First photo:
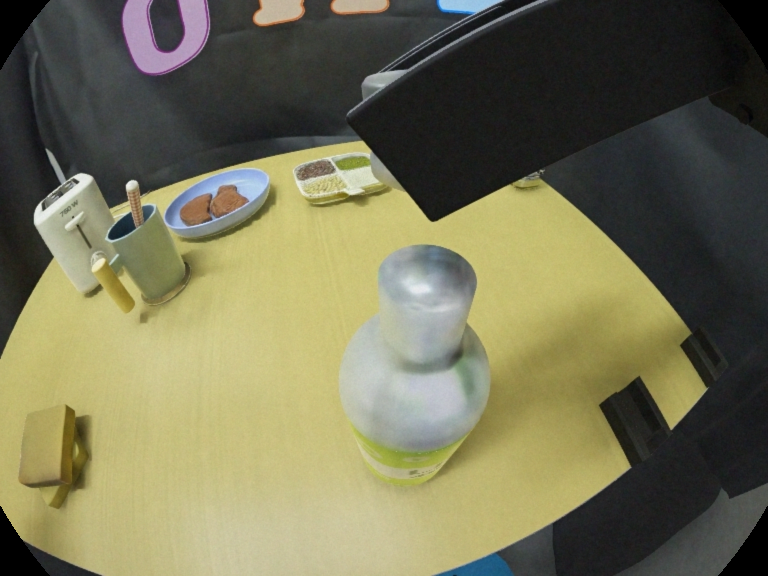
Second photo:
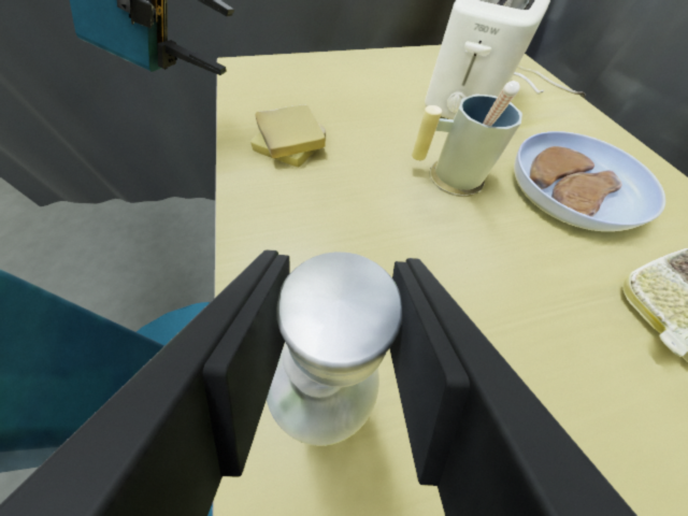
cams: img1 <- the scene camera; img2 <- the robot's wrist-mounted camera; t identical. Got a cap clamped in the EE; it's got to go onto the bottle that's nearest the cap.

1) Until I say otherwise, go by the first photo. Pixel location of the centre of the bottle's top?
(427, 275)

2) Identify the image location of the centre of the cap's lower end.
(434, 169)

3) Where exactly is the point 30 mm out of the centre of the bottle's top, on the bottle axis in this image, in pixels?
(437, 172)

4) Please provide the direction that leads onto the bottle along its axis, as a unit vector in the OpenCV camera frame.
[0.02, 0.69, 0.72]

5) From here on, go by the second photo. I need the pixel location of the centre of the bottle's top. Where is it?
(318, 352)

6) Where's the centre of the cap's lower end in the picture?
(338, 334)

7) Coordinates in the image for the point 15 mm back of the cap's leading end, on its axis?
(339, 313)

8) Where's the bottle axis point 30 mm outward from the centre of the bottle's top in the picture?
(313, 329)

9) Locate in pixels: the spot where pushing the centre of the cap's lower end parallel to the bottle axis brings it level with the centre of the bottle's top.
(336, 354)

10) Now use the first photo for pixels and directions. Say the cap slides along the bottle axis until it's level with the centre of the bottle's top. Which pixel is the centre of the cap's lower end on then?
(426, 258)

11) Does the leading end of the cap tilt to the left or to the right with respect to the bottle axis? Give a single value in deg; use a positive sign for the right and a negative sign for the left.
+3

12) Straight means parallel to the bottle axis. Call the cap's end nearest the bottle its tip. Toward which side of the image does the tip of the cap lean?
Right

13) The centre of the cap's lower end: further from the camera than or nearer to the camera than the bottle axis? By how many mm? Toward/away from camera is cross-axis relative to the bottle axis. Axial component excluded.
6.9 mm further

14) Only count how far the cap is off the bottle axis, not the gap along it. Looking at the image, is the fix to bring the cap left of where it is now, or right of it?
The fix is to bring it right.

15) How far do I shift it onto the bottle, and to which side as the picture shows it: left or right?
0.8 mm to the right
